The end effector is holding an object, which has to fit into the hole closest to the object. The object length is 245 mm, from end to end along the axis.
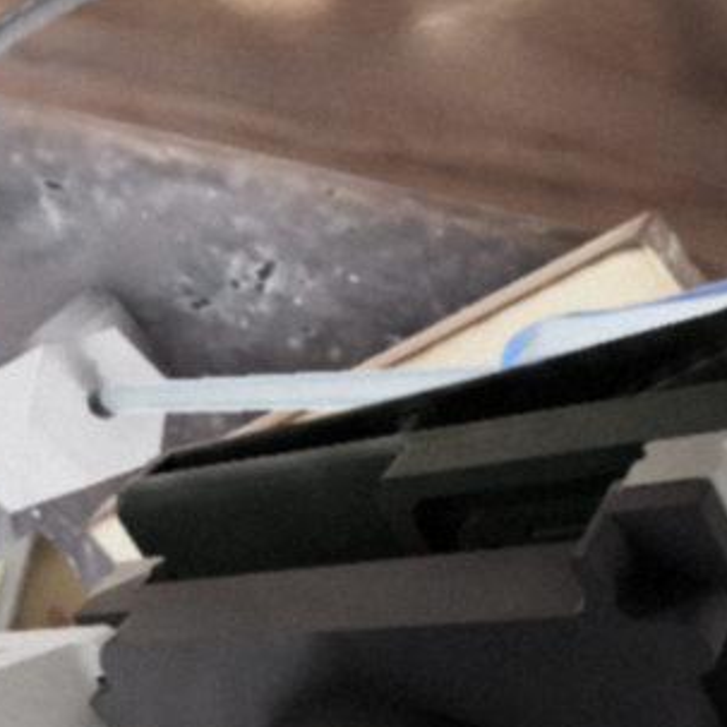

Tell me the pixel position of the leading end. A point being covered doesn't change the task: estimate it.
[110, 397]
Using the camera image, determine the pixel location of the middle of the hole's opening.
[103, 402]
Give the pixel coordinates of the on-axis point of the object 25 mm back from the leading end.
[167, 395]
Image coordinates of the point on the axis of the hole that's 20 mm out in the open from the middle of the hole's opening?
[144, 383]
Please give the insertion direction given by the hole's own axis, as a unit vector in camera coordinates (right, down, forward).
[-0.63, 0.27, 0.73]
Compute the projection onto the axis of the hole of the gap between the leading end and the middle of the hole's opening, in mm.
3.4
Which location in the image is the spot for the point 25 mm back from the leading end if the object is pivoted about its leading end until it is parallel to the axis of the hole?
[162, 373]
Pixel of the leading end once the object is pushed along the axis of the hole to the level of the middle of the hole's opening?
[103, 400]
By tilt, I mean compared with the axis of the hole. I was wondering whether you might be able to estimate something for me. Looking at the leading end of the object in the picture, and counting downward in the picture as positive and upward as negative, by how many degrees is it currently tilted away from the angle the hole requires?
-12°
